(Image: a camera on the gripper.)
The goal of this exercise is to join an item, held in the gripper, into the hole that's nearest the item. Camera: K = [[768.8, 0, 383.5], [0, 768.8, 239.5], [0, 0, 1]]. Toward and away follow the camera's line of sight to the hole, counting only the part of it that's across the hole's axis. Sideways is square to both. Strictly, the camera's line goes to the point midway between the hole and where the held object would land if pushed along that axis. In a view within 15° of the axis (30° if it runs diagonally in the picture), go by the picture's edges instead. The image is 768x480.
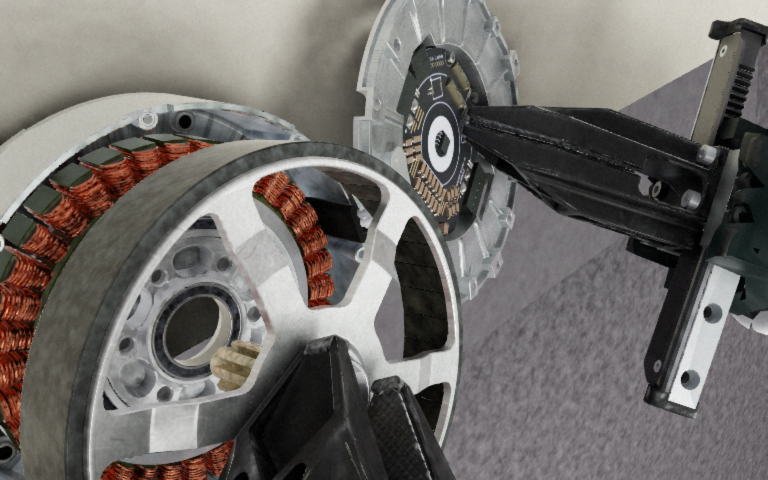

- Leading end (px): (223, 362)
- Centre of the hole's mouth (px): (199, 331)
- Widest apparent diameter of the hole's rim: 74 px
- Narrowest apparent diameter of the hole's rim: 59 px
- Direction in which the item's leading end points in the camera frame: [-0.73, -0.10, 0.67]

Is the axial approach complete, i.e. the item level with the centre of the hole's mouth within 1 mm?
No
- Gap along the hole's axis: 14.1 mm
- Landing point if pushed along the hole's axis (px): (187, 339)
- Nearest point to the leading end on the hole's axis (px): (235, 353)

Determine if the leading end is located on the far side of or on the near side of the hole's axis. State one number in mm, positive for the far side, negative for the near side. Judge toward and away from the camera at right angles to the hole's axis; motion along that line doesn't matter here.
-1.4

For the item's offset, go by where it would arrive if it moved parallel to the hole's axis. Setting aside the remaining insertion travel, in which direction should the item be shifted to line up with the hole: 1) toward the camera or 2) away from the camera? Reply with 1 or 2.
2

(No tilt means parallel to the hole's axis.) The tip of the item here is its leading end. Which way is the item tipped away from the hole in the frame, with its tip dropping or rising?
dropping
